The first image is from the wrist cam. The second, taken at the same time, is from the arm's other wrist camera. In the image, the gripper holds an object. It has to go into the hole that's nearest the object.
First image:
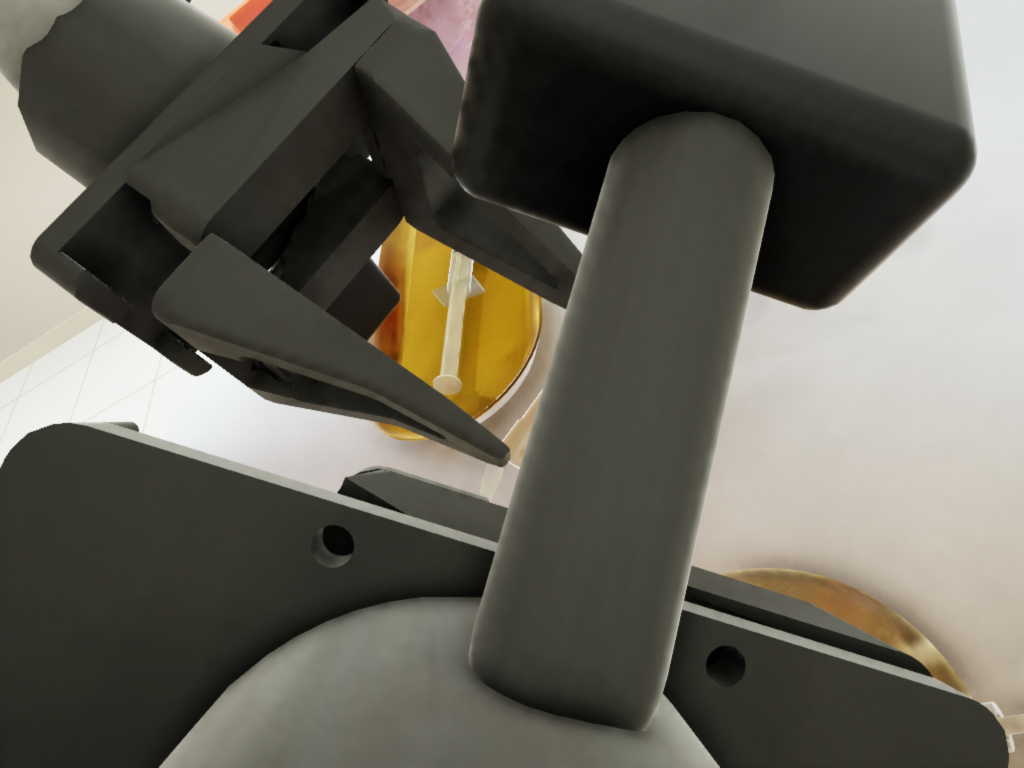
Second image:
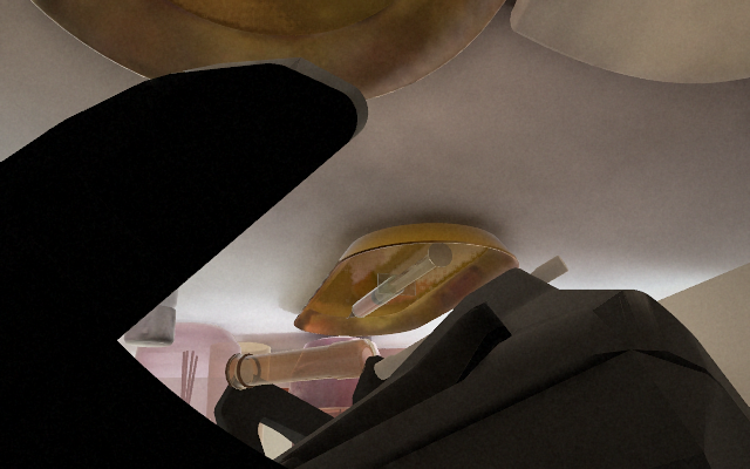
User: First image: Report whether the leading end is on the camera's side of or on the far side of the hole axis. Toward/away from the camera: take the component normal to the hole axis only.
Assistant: camera's side
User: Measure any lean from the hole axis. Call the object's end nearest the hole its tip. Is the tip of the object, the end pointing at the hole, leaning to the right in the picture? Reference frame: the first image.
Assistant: No
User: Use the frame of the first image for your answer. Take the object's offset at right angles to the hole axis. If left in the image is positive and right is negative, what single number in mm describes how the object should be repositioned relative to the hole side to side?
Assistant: -3 mm
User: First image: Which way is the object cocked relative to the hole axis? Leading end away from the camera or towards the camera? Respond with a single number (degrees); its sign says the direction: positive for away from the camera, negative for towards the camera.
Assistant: -9.8
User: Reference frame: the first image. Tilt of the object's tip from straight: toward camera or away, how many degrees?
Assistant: Toward, 9.8°
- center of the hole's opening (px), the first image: (511, 460)
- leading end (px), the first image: (495, 465)
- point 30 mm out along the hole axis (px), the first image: (440, 568)
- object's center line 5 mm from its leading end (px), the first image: (489, 485)
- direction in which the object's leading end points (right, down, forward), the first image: [0.31, -0.95, 0.03]
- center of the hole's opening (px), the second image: (366, 357)
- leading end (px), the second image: (379, 372)
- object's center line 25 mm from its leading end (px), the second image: (463, 322)
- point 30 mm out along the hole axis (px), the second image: (482, 336)
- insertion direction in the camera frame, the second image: [-0.85, 0.25, 0.47]
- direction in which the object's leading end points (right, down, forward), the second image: [-0.74, 0.54, 0.40]
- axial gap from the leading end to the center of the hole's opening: 3 mm
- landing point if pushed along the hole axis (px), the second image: (367, 374)
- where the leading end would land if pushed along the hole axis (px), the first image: (503, 453)
